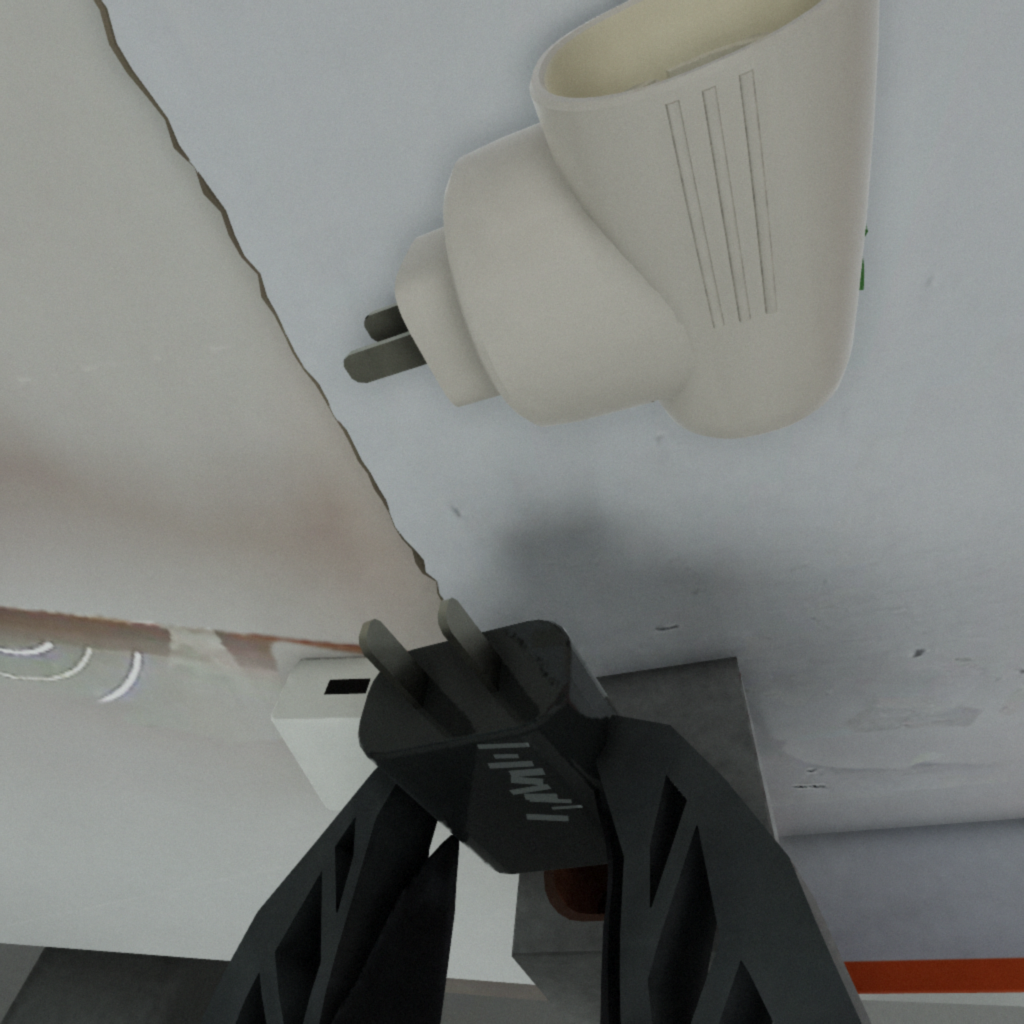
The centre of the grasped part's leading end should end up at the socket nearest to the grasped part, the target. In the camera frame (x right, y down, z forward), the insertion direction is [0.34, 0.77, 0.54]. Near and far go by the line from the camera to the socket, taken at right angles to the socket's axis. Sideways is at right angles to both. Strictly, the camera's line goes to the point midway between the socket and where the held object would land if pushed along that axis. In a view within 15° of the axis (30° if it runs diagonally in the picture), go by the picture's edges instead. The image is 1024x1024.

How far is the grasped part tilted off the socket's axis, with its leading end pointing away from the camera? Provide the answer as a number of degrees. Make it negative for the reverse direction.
1
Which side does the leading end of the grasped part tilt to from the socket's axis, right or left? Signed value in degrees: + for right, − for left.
6
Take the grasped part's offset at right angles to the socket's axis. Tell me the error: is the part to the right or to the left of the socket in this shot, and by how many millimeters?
To the left, 8.8 millimeters
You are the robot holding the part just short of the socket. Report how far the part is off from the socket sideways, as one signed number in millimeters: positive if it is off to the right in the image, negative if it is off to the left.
-8.8 mm
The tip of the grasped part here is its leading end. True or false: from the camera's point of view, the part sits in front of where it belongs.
True
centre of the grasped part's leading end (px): (568, 813)
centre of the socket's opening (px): (639, 854)
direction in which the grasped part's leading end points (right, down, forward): [0.43, 0.71, 0.56]
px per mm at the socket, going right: 4.6
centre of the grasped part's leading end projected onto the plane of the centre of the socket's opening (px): (613, 893)
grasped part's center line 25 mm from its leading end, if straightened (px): (523, 734)
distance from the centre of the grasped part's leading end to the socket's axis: 9.8 mm
